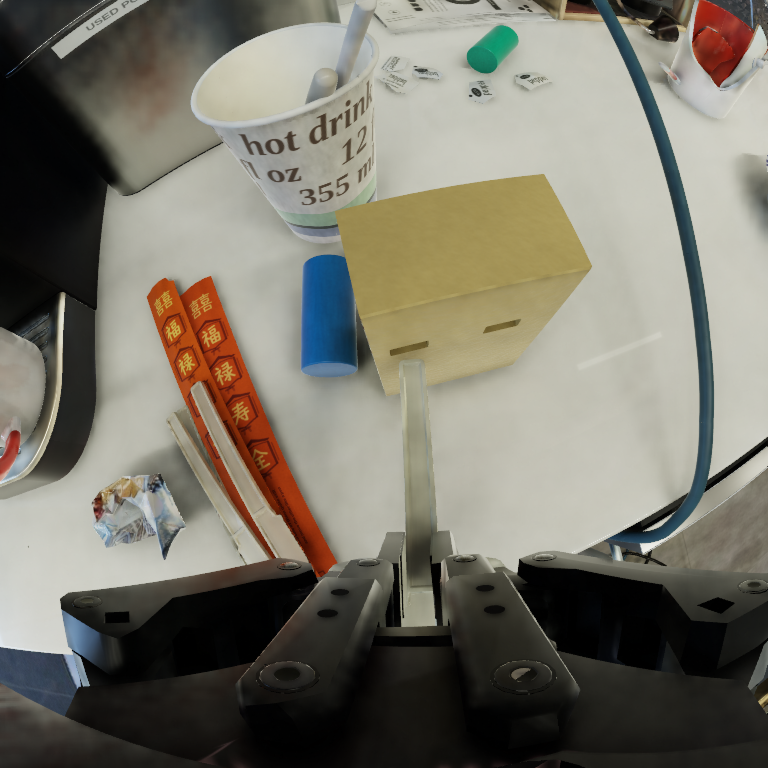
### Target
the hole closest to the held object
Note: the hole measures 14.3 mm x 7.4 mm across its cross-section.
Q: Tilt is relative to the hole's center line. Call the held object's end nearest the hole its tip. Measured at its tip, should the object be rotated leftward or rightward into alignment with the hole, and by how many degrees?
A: Leftward, 11°
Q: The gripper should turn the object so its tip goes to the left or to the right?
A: So the tip goes to the left.
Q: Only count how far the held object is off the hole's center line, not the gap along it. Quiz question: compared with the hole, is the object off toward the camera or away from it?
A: Away from it
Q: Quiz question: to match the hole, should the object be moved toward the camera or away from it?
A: Toward it
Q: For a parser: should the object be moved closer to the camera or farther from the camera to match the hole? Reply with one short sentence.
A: It should be moved closer to the camera.
